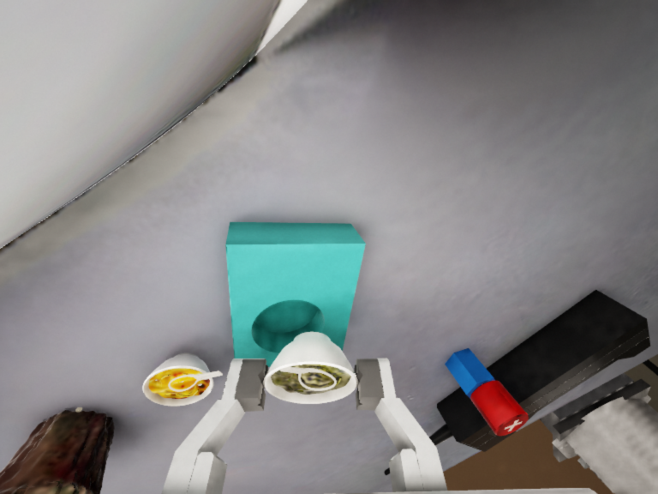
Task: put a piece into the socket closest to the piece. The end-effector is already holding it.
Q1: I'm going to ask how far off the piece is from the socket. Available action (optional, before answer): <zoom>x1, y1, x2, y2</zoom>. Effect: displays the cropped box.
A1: <zoom>210, 250, 380, 420</zoom>
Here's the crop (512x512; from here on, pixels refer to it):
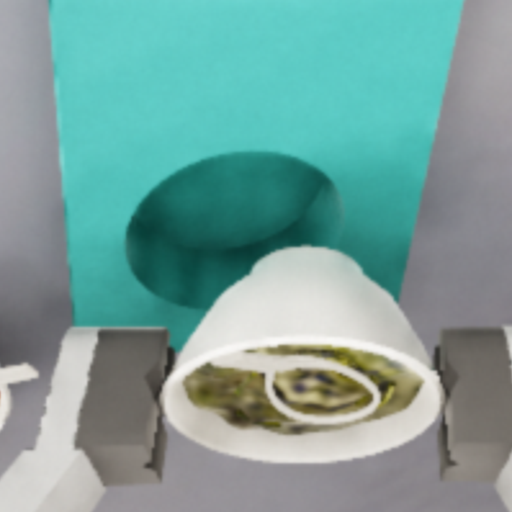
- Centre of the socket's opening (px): [238, 235]
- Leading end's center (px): [307, 278]
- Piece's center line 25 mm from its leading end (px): [302, 432]
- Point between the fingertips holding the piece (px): [305, 333]
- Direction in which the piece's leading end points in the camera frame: [-0.02, -0.64, 0.77]
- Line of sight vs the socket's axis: 47 degrees
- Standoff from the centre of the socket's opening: 18 mm
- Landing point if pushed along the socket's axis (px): [289, 203]
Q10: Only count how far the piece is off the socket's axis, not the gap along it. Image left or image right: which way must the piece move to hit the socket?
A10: Image left
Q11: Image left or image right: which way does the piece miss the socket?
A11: Image right
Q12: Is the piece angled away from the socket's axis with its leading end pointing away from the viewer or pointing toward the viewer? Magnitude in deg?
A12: Toward, 8 degrees
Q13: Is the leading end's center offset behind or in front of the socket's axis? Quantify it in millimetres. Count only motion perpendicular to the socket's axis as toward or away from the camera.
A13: In front, 5 mm
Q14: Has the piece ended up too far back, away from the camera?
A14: No
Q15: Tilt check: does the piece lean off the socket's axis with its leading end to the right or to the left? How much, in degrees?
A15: Right, 13 degrees
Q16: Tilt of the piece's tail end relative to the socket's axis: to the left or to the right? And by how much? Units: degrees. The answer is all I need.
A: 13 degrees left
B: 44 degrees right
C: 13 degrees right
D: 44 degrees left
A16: A
